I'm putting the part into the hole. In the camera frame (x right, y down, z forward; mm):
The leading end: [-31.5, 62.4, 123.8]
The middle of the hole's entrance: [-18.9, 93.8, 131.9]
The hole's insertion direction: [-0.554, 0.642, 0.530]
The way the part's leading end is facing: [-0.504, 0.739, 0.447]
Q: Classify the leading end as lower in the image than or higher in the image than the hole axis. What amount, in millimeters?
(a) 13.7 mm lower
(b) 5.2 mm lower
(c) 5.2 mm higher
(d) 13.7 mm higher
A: d
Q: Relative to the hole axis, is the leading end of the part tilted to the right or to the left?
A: right
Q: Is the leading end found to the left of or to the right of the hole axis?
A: left
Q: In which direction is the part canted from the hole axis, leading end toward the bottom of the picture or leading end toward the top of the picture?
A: down
